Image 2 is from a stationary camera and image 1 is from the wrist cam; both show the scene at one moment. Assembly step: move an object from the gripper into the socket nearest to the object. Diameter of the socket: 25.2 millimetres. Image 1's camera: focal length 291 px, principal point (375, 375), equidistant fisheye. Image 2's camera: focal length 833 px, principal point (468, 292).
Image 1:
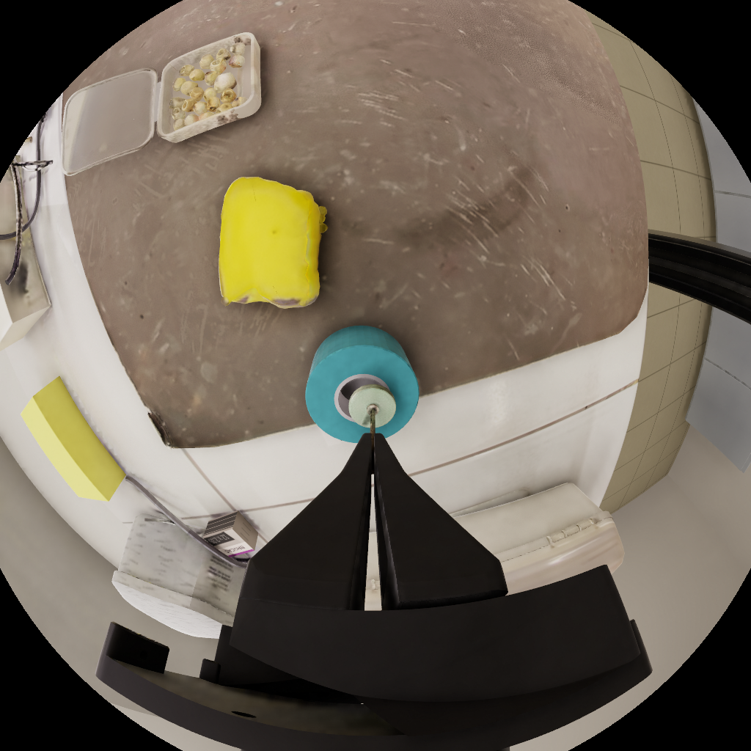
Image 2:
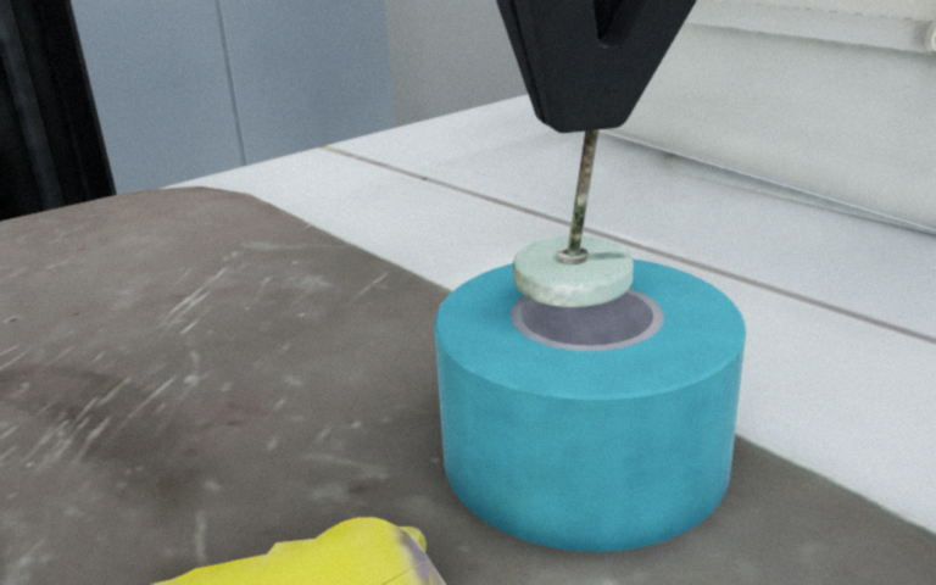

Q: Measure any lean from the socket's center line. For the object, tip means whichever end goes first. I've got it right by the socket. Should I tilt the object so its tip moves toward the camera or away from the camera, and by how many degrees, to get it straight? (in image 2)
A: Tip toward the camera, 2°
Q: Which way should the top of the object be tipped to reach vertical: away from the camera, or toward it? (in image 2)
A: away
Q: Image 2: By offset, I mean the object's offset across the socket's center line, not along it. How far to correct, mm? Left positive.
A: -2.8 mm
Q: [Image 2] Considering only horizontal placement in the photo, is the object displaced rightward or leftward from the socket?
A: It's displaced leftward.
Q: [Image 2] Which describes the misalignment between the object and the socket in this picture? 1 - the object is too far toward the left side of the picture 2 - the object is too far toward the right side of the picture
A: 1
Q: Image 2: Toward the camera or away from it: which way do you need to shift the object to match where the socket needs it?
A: Toward
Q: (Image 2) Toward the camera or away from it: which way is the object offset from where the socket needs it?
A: Away
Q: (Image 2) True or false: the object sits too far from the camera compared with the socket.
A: True
